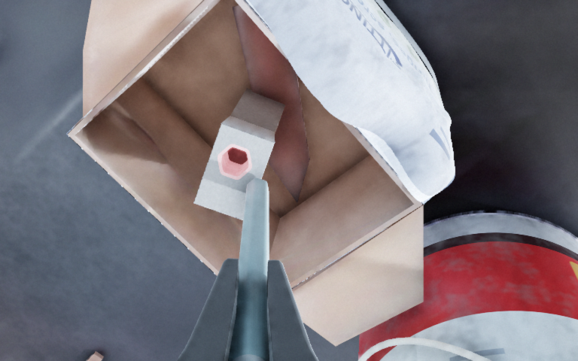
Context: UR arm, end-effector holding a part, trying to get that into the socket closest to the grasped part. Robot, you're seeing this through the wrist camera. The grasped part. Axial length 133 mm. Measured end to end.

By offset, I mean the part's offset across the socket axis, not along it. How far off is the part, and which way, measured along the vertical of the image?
10 mm toward the bottom
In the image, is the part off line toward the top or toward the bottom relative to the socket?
Toward the bottom
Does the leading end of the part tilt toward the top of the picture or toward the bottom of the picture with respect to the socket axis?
Up
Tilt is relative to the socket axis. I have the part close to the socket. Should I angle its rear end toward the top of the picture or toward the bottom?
Top
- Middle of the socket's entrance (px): (234, 161)
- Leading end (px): (257, 188)
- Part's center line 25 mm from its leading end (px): (256, 211)
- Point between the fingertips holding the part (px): (253, 272)
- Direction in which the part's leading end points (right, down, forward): [-0.03, -0.31, 0.95]
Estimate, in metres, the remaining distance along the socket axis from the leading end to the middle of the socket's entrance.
Hard to tell from nearly end-on: probably 0.000 to 0.017 m. A side view would help.
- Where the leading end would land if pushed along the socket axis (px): (257, 187)
